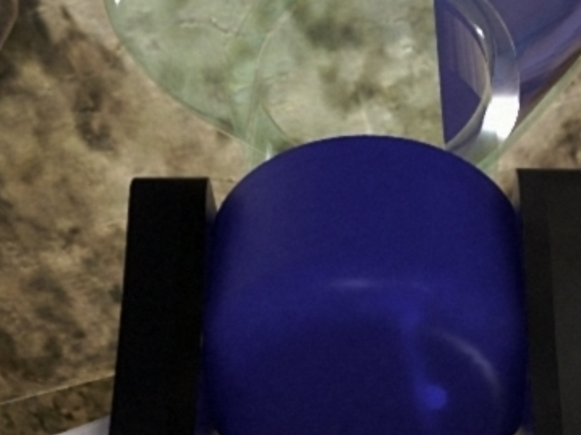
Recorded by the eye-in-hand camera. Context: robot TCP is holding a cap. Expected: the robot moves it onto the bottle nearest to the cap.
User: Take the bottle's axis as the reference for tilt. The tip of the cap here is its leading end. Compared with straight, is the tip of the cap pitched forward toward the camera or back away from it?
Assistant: The tip is pitched forward toward the camera.

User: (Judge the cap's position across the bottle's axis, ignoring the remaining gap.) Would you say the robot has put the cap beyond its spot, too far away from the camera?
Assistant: Yes
